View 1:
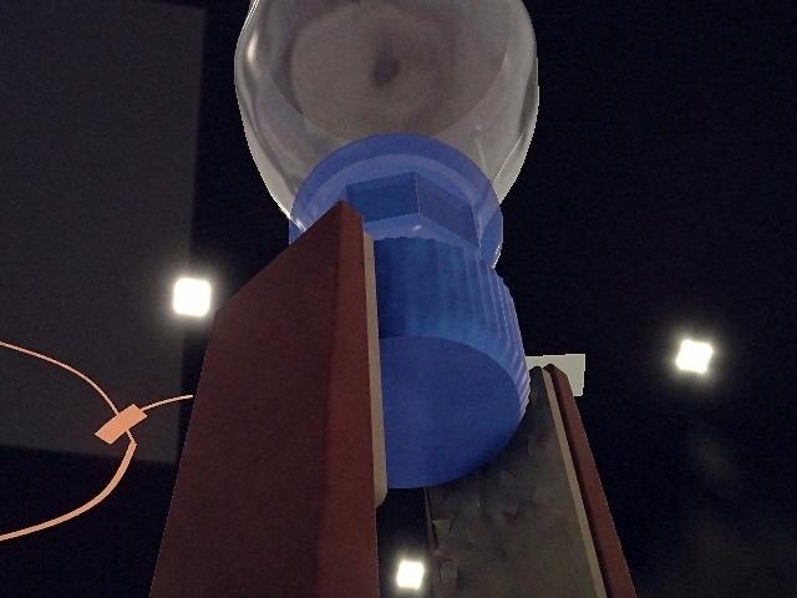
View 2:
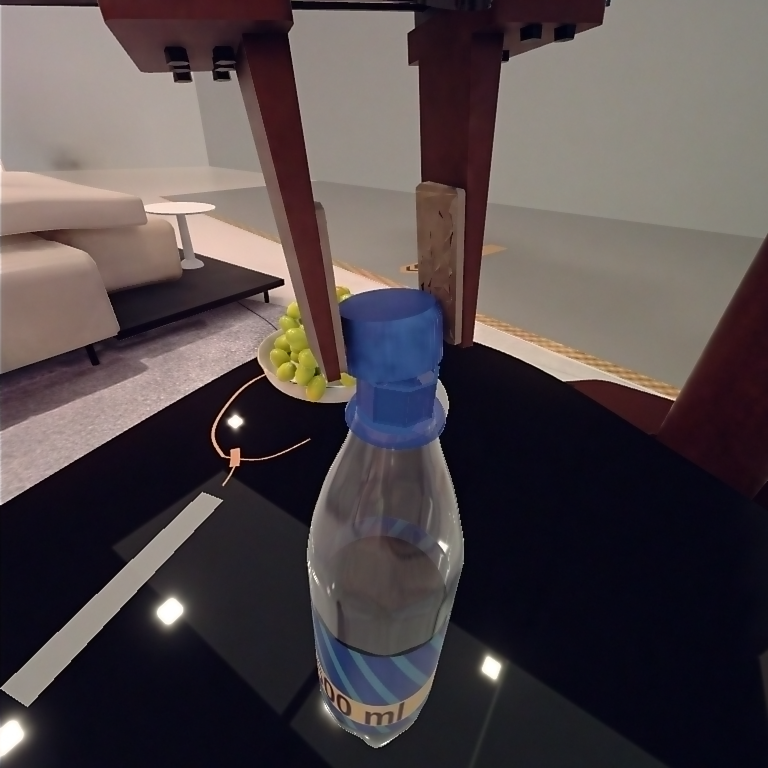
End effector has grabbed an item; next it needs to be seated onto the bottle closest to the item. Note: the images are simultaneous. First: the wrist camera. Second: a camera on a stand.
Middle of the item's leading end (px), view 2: (390, 355)
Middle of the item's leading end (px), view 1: (401, 327)
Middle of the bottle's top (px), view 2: (398, 368)

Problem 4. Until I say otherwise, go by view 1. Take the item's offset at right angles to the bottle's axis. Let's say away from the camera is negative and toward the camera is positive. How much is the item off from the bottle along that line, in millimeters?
-3 mm
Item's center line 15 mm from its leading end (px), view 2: (385, 306)

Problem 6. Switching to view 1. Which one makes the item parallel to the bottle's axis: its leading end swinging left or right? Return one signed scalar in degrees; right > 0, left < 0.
0.6
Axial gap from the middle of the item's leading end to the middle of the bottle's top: 4 mm
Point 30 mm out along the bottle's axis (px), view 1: (408, 444)

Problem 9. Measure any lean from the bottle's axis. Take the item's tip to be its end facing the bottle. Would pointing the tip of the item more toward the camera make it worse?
Yes

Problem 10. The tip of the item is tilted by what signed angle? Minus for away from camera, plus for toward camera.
+8.2°
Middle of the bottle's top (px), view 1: (399, 294)
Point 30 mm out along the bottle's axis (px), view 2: (406, 266)
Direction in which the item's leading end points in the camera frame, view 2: [0.09, 0.86, 0.50]
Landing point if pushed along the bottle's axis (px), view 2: (389, 366)
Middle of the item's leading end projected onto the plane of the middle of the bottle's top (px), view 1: (400, 312)
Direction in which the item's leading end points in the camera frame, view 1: [-0.05, -0.65, 0.76]
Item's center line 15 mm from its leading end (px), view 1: (407, 411)
